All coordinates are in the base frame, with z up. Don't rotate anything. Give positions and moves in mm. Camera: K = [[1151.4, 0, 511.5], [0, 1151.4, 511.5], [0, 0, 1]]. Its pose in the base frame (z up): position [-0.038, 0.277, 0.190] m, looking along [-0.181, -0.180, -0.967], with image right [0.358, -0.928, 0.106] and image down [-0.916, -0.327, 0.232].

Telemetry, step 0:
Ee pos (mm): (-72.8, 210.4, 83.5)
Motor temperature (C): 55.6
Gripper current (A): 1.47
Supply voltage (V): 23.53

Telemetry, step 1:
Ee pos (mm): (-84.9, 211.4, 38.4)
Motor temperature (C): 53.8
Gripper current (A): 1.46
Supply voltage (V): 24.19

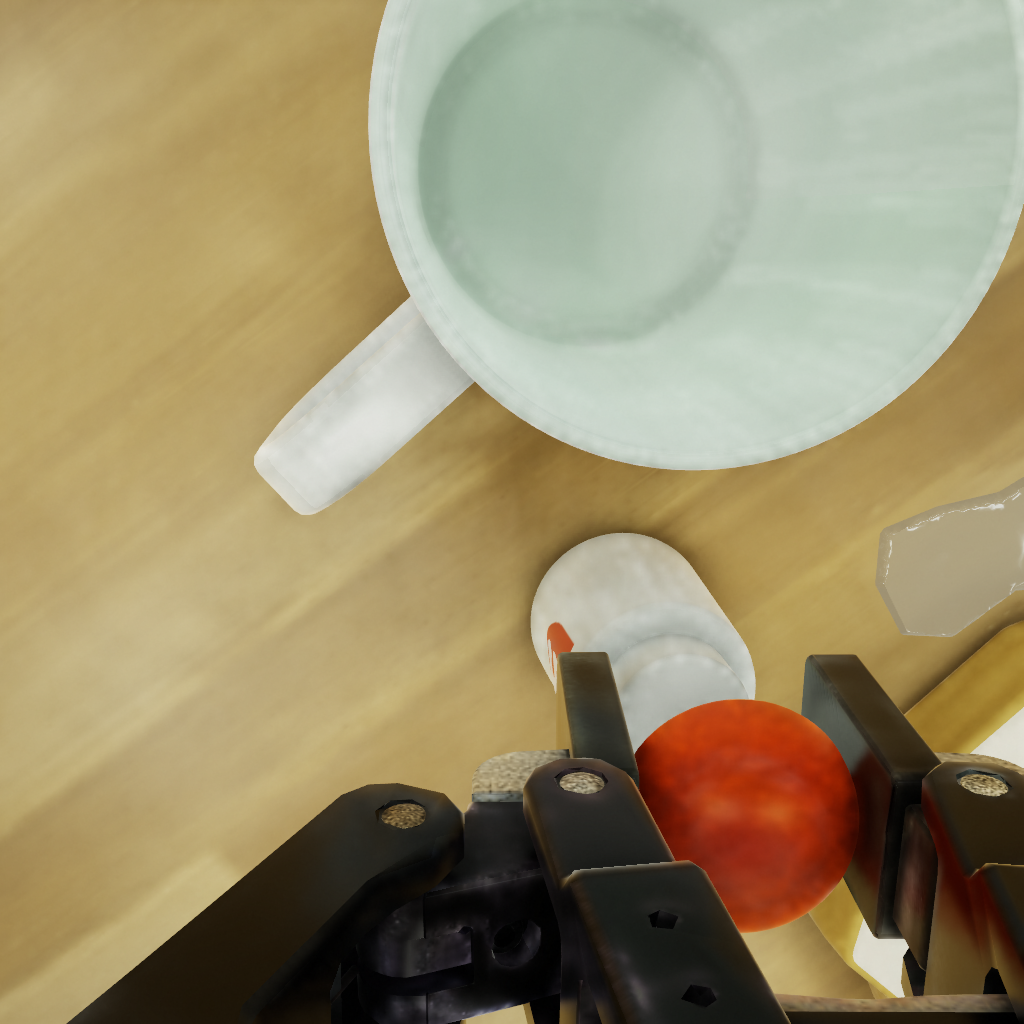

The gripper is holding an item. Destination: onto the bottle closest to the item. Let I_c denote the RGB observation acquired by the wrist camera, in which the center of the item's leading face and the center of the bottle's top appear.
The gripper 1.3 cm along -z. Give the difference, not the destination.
(0.0, 0.0, -13.0)
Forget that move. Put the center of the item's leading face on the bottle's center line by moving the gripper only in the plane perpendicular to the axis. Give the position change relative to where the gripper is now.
(-1.5, -1.6, 0.0)
